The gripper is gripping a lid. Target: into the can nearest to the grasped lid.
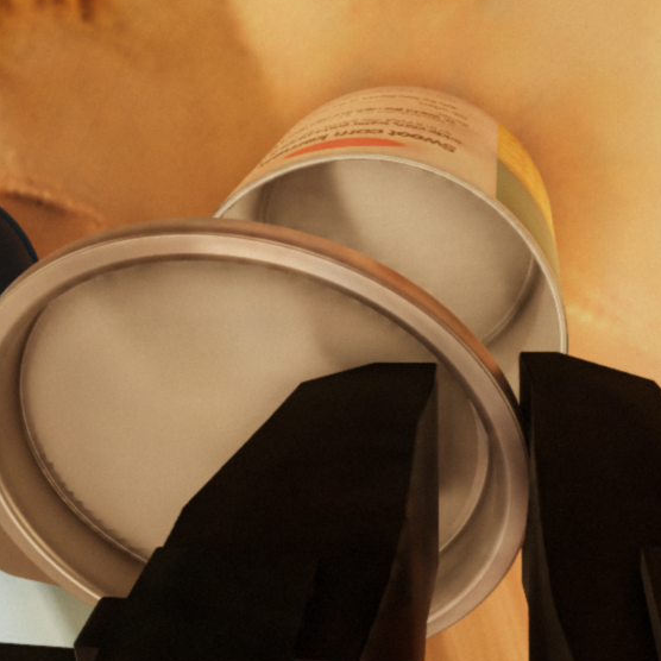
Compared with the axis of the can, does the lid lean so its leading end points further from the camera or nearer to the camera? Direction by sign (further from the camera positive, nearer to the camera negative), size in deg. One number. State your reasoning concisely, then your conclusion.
If it were straight, the lid would be seen about 33° from end-on
It's seen about 43° from end-on
Its rear end leans 43 - 33 = 10° further from the camera, so its leading end points nearer to the camera
Answer: -10
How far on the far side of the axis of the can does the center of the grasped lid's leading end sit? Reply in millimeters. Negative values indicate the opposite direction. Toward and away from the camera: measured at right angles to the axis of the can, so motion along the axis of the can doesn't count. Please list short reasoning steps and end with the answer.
Leading end at [250, 430], can at [362, 347]
Gap along the axis ≈ 38.7 mm
Pushed straight in, it lands at [311, 303]
Its miss has a component of 22.4 px nearer to the camera
Scale that way ≈ 6.03 px/mm
Offset = 22.4 / 6.03 = 3.7 mm
Answer: -3.7
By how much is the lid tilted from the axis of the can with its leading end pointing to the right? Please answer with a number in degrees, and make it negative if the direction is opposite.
-5
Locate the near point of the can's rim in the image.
[434, 172]
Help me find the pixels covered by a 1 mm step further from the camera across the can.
6.0
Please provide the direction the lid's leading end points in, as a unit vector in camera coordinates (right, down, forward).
[0.18, -0.57, 0.80]
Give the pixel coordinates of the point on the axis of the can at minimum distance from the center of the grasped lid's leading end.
[317, 486]
